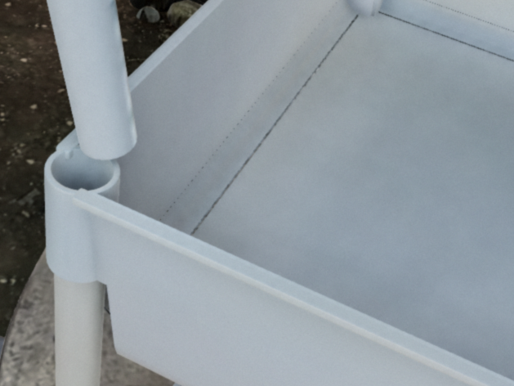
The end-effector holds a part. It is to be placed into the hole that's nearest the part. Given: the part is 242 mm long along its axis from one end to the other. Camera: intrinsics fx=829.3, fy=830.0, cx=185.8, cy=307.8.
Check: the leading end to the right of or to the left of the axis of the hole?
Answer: right

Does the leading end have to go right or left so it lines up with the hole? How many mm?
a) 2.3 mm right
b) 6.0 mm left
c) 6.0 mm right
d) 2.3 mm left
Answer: b

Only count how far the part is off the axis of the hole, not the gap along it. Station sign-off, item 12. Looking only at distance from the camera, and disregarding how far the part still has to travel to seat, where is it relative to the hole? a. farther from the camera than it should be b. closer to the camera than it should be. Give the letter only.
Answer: a

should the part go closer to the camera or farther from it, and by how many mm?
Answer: closer to the camera, 7.4 mm

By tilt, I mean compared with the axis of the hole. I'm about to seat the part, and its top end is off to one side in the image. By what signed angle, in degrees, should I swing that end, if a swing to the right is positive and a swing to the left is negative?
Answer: 11.1°
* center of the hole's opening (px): (82, 168)
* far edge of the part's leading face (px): (108, 123)
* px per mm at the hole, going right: 4.2
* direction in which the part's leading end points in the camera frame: [0.08, 0.63, 0.77]
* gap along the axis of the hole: 2.8 mm
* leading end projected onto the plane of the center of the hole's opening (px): (107, 150)
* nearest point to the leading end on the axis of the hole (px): (82, 159)
